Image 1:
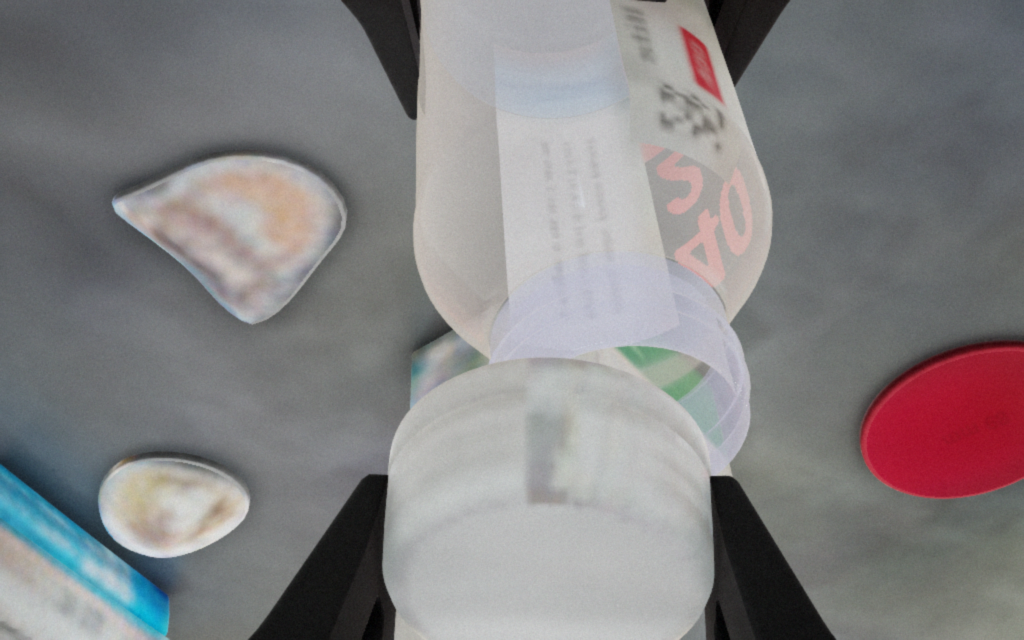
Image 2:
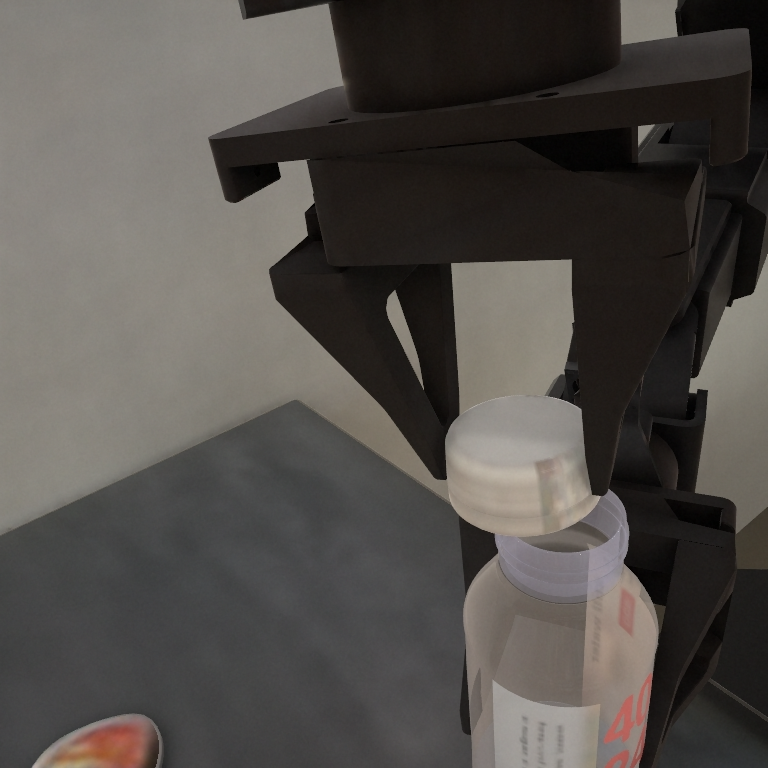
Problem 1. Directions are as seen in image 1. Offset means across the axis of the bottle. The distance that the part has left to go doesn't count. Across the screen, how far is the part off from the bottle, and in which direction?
10 mm to the left

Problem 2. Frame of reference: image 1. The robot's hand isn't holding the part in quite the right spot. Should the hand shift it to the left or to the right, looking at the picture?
It should shift it to the right.

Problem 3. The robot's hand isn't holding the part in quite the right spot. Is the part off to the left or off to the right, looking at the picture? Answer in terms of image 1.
It's off to the left.

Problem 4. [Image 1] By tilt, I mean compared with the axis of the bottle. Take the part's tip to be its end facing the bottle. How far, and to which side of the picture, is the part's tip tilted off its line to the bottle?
4.5° to the right
